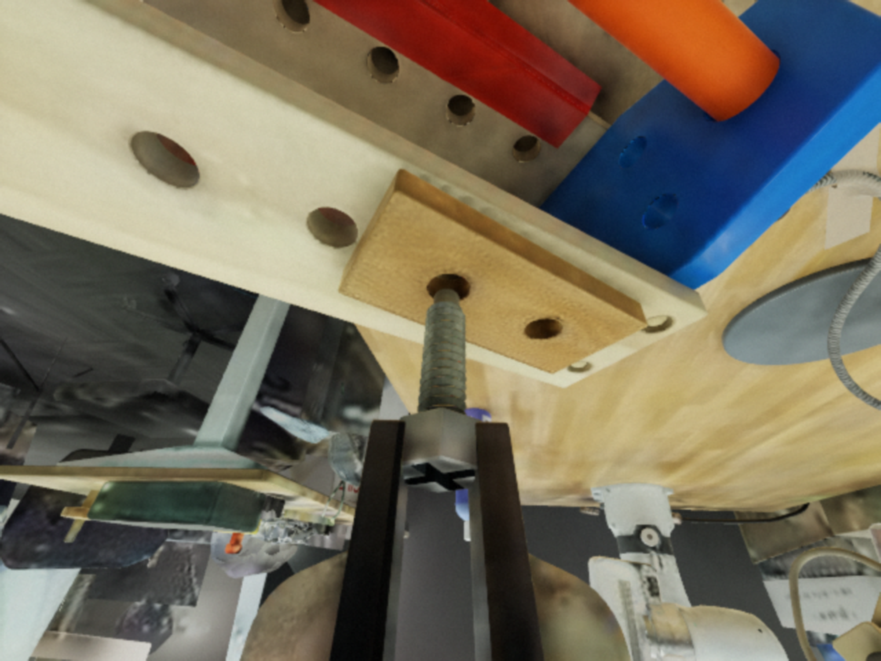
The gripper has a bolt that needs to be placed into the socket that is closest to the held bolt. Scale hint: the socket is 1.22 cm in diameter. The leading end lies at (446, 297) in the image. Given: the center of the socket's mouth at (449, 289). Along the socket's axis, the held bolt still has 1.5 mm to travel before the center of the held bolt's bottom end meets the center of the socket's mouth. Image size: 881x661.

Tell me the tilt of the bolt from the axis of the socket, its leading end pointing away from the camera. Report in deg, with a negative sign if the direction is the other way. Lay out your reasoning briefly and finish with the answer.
If it were straight, the bolt would be seen about 50° from end-on
It's seen about 44° from end-on
Its back end leans 50 - 44 = 6° towards the camera, so its leading end points away from the camera
Final answer: 6
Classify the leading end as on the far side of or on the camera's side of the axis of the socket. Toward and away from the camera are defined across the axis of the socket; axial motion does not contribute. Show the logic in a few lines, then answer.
Leading end at (446, 297), socket at (449, 289)
Gap along the axis ≈ 1.5 mm
Pushed straight in, it lands at (446, 293)
Its miss has a component of 4.1 px away from the camera
Scale that way ≈ 2.25 px/mm
Offset = 4.1 / 2.25 = 1.8 mm
Final answer: Far side
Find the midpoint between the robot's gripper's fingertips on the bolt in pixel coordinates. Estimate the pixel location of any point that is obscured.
(439, 446)
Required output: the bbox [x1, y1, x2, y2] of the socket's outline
[428, 274, 470, 302]
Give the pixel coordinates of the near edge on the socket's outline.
(449, 274)
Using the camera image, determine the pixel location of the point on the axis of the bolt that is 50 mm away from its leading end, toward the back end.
(439, 471)
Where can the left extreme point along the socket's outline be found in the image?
(427, 288)
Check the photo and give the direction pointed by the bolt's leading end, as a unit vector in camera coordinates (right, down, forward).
[0.04, -0.75, 0.66]
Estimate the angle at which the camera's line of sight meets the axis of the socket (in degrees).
49°
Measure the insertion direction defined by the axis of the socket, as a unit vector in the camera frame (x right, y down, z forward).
[0.05, -0.83, 0.56]
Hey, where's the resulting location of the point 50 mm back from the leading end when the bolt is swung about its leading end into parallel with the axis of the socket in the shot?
(437, 479)
